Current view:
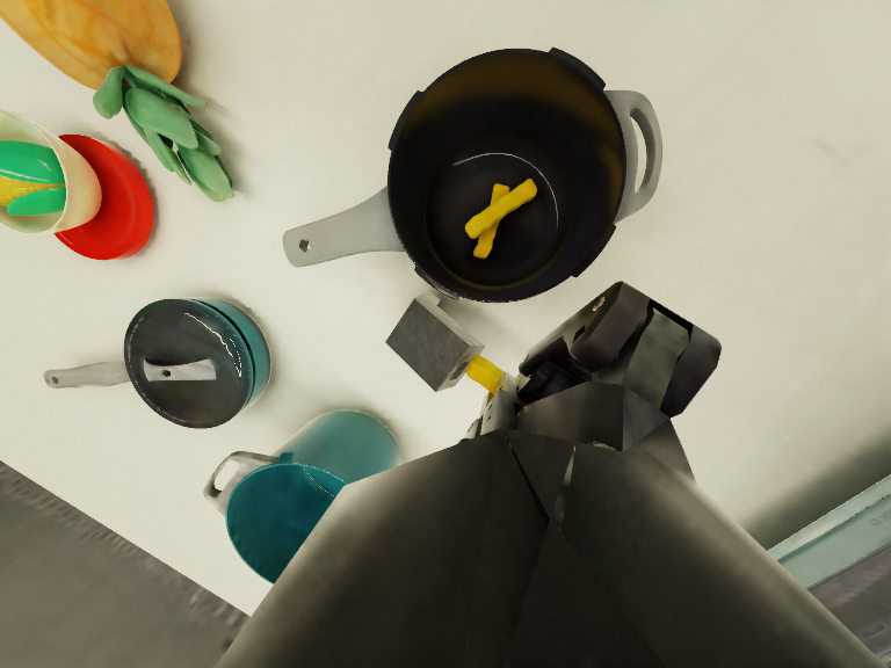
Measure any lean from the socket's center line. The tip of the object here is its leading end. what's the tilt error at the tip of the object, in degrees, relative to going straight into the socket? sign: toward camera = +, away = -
+6°

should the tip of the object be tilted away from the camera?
yes

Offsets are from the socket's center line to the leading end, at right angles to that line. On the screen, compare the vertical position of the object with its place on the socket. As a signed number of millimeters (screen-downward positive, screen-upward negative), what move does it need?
+8.7 mm

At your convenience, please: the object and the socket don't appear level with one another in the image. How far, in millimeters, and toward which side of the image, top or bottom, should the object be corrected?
Toward the bottom, 8.7 mm

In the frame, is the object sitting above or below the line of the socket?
Above
